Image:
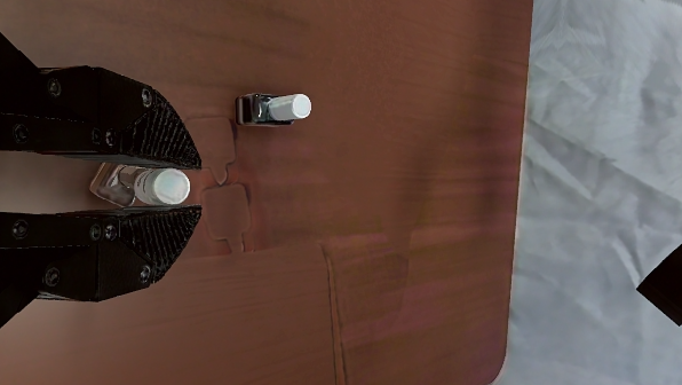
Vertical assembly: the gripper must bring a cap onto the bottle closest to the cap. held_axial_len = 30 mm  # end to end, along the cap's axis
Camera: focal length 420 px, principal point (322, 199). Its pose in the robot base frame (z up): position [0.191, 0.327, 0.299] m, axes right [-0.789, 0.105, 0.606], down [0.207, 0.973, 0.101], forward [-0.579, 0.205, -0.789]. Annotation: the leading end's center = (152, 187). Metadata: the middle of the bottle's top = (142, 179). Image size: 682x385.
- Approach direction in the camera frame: [-0.61, -0.10, 0.79]
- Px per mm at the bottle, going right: 2.0
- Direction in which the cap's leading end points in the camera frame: [-0.60, -0.02, 0.80]
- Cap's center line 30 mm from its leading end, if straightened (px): (172, 192)
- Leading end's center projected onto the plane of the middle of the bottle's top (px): (137, 183)
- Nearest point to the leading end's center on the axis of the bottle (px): (158, 182)

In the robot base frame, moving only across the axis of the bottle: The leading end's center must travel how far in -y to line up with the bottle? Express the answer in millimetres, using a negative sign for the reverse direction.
+1.5

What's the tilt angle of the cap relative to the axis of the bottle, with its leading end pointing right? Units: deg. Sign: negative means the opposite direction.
0

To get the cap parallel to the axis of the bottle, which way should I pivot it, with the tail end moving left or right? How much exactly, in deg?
0°

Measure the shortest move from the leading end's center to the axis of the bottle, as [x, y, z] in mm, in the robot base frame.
[-3.1, -1.5, 0.0]

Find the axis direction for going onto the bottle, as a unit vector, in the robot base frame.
[0.00, 0.00, -1.00]

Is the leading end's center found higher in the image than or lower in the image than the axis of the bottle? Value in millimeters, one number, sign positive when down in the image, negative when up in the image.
+1.9

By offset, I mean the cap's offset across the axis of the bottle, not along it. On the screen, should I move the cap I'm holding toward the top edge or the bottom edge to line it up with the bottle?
top

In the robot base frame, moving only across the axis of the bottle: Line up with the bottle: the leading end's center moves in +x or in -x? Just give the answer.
-x

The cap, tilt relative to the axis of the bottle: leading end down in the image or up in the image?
Down
